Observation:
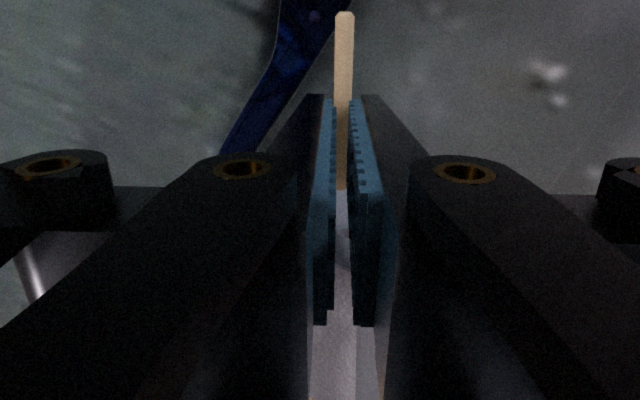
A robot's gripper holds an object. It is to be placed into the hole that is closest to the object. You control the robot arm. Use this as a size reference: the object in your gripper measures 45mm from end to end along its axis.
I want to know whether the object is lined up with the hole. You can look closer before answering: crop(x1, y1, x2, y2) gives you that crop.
crop(260, 90, 490, 320)
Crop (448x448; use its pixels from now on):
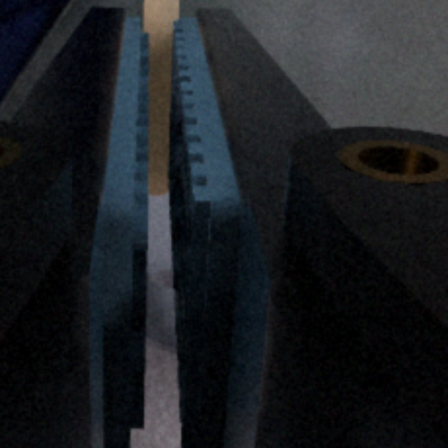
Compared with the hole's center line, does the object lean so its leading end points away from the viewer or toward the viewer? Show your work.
If it were straight, the object would be seen about 70° from end-on
It's seen about 65° from end-on
Its tail end leans 70 - 65 = 5° toward the viewer, so its leading end points away from the viewer
=> away
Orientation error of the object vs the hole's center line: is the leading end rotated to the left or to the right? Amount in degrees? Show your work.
Leading end at (156, 192)
20 mm back along its center line: (160, 53)
If it were straight, that would be at (156, 50)
The difference has a component of 3.7 px to the right
At about 7.57 px/mm, that's 3.7 / 7.57 = 0.5 mm
Its tail end leans asin(0.5 / 20) = 1° that way, so its leading end points to the left
=> left, 1°
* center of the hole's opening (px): (174, 278)
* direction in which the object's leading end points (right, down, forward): [0.00, 0.90, 0.44]
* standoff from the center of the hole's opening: 13.6 mm
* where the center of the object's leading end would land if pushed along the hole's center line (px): (156, 278)
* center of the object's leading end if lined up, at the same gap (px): (175, 192)
